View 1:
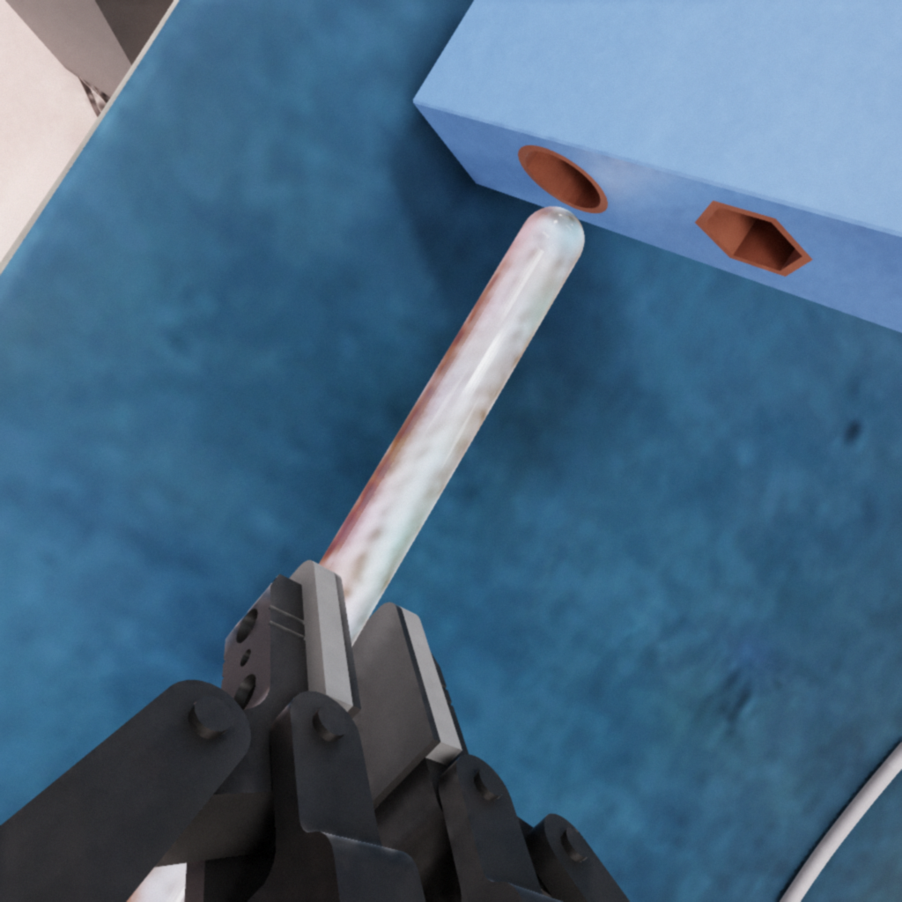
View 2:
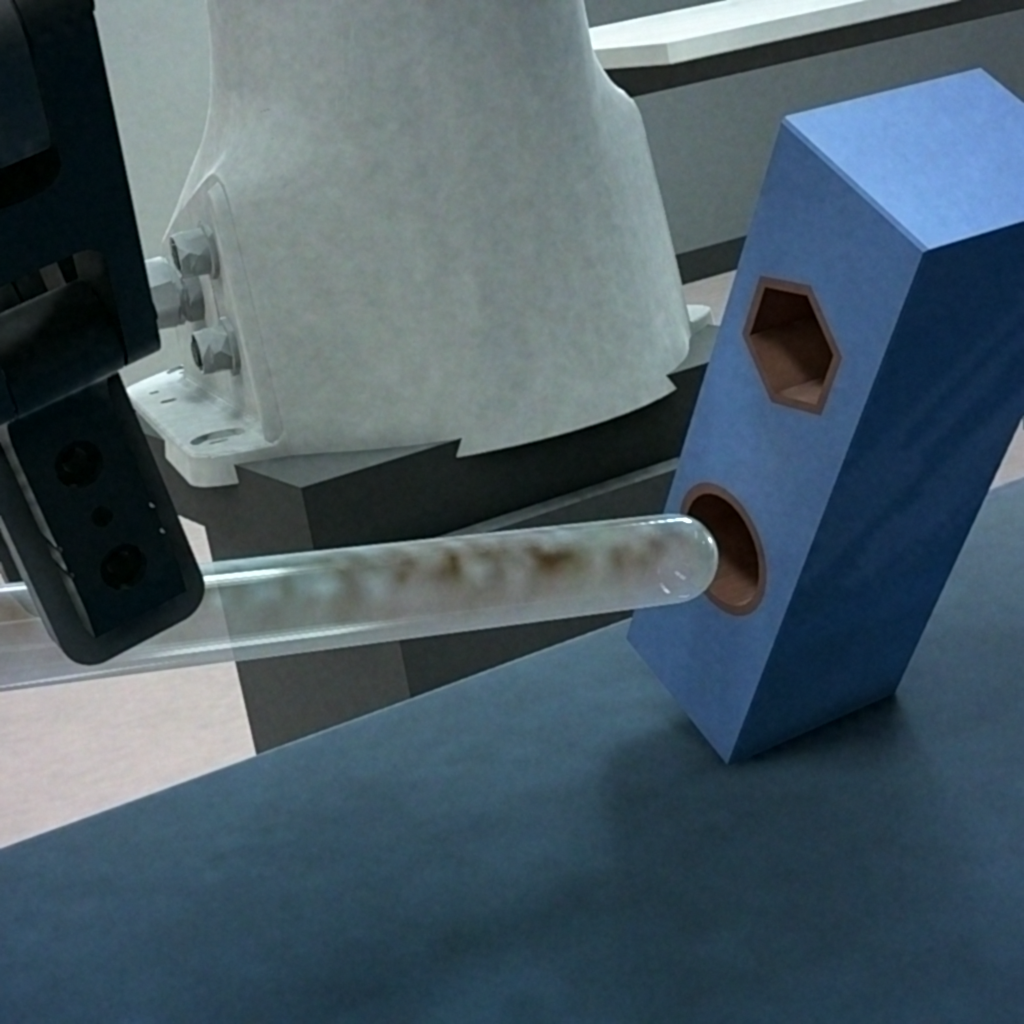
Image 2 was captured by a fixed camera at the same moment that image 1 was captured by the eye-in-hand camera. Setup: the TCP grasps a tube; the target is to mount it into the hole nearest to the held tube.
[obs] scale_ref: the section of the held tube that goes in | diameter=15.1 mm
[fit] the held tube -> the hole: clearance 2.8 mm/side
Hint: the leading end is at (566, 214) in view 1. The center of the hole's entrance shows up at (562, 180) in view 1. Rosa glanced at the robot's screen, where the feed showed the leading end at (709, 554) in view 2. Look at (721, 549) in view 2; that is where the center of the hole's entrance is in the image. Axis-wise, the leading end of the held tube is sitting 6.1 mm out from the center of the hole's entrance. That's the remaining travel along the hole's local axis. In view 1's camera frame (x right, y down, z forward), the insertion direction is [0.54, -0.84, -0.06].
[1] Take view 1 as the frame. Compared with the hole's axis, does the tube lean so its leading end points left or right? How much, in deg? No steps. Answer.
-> 1 degree left

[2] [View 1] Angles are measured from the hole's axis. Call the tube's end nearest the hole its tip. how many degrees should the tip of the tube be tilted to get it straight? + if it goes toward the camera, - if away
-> +11°

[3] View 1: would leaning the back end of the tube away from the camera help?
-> yes

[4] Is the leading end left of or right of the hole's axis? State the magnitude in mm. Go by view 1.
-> 5.2 mm right

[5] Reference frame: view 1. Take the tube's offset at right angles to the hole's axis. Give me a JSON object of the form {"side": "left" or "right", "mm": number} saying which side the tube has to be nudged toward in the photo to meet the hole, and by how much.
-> {"side": "left", "mm": 5.2}
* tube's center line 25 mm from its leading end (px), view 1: (515, 301)
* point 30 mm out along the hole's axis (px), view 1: (493, 289)
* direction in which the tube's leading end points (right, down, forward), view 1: [0.50, -0.85, 0.14]
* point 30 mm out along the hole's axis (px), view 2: (582, 601)
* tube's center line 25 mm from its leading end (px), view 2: (585, 568)
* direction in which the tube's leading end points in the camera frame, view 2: [0.87, -0.09, 0.48]
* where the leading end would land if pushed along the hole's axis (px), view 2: (737, 543)
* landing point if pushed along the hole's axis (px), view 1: (581, 192)

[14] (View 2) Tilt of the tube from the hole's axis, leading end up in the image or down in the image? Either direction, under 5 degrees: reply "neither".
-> down

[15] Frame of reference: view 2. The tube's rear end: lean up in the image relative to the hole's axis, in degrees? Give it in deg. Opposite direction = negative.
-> 11
